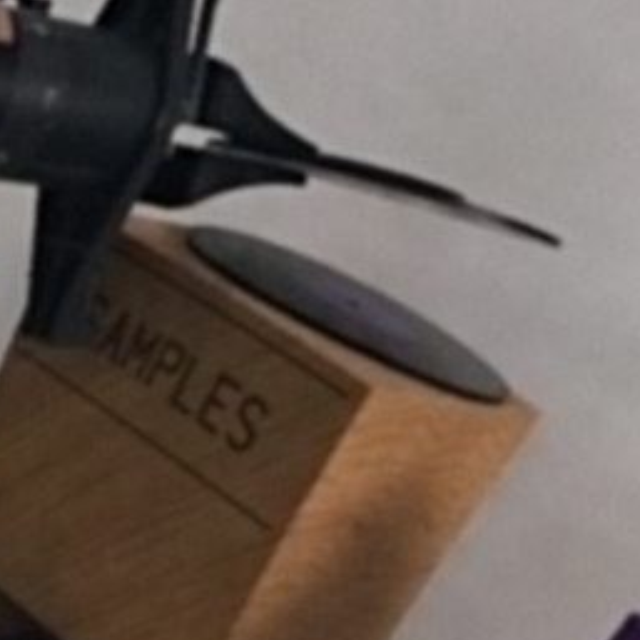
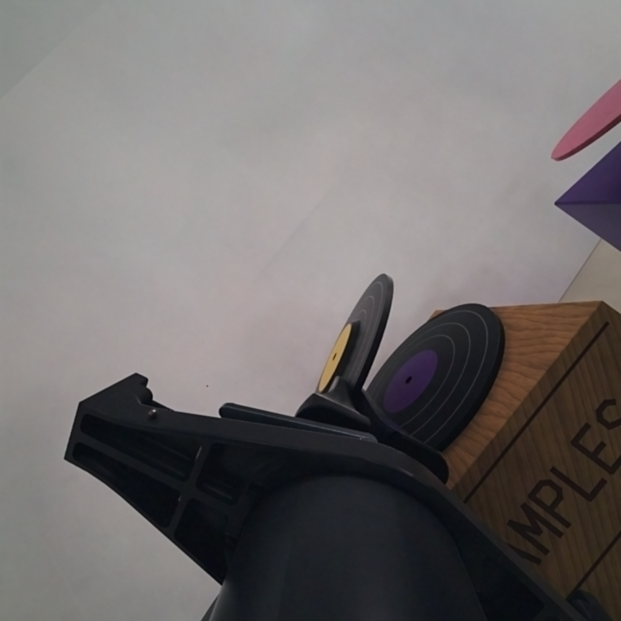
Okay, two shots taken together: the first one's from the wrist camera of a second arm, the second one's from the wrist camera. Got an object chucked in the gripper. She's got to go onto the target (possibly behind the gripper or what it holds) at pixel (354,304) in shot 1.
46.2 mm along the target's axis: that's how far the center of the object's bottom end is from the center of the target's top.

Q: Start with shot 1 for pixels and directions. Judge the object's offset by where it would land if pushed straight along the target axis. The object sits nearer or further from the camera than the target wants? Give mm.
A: Further, 14 mm.

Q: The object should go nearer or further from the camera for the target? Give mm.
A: Nearer, 14 mm.

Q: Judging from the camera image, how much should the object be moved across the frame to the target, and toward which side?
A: 15 mm toward the right

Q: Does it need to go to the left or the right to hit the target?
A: right

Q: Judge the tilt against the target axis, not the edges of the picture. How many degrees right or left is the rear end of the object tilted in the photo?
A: 12° left.

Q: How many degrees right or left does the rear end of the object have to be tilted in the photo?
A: 12° right.

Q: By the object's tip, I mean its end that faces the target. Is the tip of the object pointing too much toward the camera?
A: Yes
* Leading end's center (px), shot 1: (384, 192)
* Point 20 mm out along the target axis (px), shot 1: (379, 264)
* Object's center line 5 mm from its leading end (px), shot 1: (388, 182)
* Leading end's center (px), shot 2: (344, 361)
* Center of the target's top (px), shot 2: (408, 380)
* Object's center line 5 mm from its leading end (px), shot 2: (339, 358)
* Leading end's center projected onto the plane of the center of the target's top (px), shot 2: (391, 398)
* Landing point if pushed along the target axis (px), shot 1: (325, 284)

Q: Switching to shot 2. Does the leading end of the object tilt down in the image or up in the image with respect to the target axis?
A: Up
